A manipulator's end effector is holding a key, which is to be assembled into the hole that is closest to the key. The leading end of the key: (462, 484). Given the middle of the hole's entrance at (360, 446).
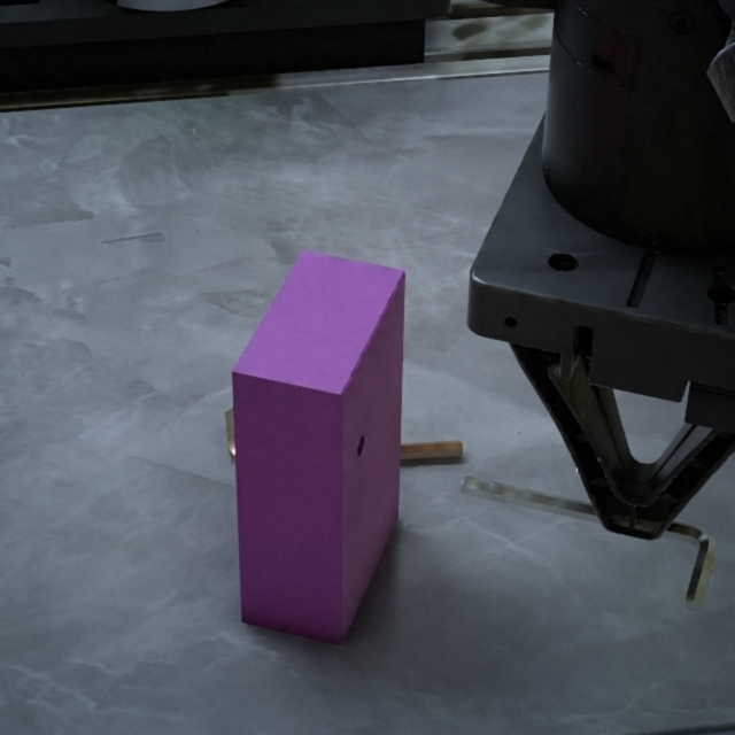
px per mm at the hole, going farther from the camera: 0.9
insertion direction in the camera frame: [-0.95, -0.20, 0.23]
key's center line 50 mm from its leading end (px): (668, 530)

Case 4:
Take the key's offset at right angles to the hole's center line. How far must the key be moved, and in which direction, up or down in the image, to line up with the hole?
3.7 mm up

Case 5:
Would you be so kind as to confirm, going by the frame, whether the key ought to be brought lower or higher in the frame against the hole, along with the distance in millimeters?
Higher, 3.7 mm
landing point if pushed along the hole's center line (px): (351, 459)

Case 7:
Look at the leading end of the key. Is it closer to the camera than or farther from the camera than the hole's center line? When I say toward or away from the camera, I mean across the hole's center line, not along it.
closer

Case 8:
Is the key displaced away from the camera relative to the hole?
No
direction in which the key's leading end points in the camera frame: [-0.95, -0.20, 0.24]
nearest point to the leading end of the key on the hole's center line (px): (470, 470)
